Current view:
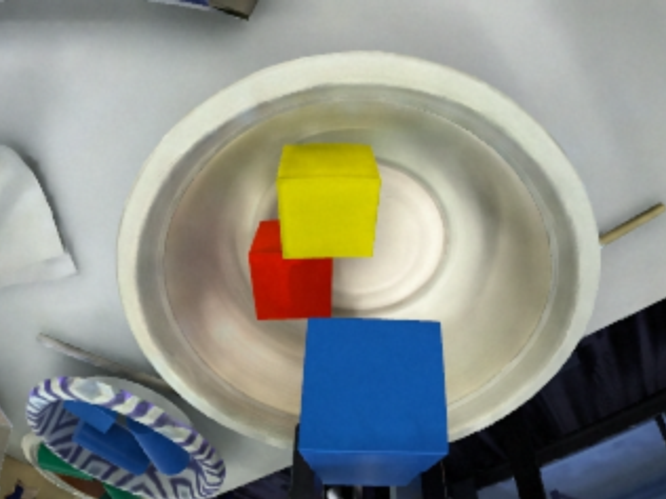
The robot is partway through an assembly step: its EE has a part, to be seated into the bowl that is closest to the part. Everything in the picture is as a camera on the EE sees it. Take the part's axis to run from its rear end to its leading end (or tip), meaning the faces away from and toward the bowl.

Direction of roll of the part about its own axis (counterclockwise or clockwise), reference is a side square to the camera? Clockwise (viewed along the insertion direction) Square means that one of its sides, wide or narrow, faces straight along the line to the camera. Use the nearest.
Clockwise
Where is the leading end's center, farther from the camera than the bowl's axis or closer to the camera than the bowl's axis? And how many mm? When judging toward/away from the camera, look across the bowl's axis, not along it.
Farther, 5.0 mm
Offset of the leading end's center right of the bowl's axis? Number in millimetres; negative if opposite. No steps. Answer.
3.3
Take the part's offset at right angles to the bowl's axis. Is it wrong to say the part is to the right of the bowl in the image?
No
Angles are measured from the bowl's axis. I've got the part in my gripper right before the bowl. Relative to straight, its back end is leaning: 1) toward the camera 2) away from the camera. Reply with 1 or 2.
2
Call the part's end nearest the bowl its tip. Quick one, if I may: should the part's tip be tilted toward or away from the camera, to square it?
Away
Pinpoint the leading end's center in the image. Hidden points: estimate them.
(369, 370)
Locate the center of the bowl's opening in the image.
(357, 327)
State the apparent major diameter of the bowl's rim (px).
440 px
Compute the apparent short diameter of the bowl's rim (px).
361 px
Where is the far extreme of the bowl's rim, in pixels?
(361, 448)
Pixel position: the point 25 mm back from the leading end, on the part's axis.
(368, 456)
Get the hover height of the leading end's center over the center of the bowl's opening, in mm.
13.7 mm
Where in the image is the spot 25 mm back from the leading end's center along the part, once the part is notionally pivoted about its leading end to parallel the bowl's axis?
(371, 444)
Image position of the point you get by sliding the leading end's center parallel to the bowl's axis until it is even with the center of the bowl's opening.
(368, 339)
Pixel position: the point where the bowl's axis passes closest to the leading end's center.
(357, 358)
